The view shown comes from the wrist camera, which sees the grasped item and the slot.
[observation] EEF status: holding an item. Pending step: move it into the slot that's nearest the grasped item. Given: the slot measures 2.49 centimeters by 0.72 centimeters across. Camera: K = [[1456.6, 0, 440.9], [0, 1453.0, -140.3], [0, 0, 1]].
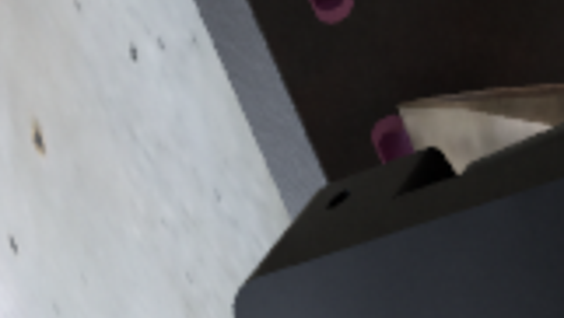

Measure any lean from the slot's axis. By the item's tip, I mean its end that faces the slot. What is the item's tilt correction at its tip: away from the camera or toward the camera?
The tip needs 7° away from the camera.
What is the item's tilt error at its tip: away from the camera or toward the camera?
The tip is off by 7° toward the camera.
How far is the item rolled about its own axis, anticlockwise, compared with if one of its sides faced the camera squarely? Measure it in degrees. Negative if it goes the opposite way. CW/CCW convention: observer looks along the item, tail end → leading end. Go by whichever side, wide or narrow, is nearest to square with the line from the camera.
17
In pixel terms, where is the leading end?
(420, 159)
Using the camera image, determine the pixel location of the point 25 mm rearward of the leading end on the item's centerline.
(497, 148)
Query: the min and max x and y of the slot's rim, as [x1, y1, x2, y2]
[380, 127, 448, 247]
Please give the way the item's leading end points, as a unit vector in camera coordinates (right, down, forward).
[-0.58, 0.25, 0.78]
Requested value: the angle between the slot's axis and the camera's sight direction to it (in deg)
27 degrees
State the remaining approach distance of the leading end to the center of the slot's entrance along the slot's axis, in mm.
4.9 mm
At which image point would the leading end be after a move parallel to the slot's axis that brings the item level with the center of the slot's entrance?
(409, 161)
